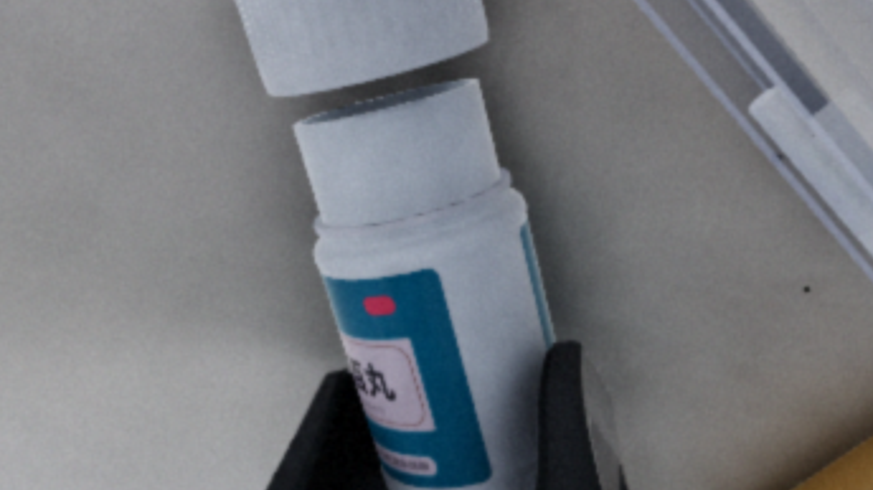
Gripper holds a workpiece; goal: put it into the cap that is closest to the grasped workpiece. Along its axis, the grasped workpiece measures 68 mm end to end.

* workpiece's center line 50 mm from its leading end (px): (460,374)
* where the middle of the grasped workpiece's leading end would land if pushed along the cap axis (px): (375,64)
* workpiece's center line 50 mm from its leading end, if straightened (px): (461,364)
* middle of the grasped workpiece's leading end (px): (386,101)
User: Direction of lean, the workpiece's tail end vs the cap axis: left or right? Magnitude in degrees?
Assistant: left, 0.7 deg
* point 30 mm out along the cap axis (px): (429,238)
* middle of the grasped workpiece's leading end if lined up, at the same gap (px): (390,102)
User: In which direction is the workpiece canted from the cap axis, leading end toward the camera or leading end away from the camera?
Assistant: away
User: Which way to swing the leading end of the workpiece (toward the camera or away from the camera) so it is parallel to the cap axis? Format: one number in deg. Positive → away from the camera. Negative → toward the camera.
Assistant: -4.2
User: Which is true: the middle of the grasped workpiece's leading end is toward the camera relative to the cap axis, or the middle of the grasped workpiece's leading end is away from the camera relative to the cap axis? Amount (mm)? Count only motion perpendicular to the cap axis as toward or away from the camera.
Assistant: Can't tell exactly from this view: somewhere between 1.0 mm toward and 16.0 mm away. A closer look or another angle would help.
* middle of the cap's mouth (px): (379,64)
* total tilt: 4.3 deg
